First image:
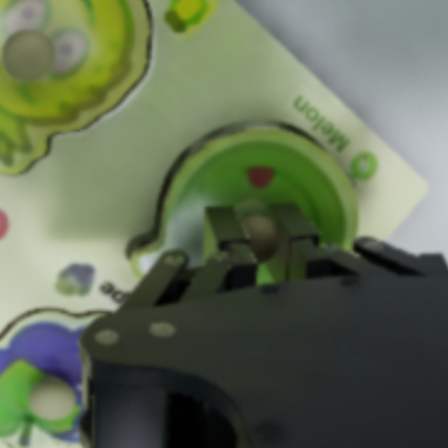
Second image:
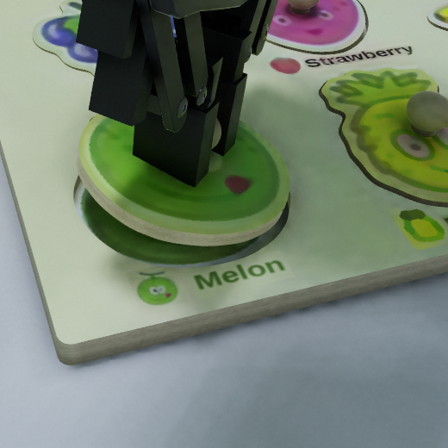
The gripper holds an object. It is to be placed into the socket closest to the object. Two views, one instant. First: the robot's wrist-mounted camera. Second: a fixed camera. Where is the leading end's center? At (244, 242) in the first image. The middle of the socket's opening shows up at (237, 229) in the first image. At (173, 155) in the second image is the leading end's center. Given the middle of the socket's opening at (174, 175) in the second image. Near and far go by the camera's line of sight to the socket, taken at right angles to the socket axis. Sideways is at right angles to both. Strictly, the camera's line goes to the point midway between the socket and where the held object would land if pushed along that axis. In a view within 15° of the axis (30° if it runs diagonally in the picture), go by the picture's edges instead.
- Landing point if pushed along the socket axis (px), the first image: (237, 232)
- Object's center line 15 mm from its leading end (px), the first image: (257, 259)
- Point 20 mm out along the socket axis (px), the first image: (261, 261)
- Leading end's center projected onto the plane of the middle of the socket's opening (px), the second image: (171, 174)
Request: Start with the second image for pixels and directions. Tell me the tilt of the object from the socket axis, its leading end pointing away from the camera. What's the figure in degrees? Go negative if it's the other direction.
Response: -1
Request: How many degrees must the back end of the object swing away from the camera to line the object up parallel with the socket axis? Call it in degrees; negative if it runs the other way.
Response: -1
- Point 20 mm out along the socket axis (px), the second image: (179, 114)
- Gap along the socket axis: 6.6 mm
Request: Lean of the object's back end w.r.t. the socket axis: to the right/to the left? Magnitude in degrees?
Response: Right, 10°
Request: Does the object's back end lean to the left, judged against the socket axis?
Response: No
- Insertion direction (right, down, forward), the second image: [-0.07, 0.80, 0.60]
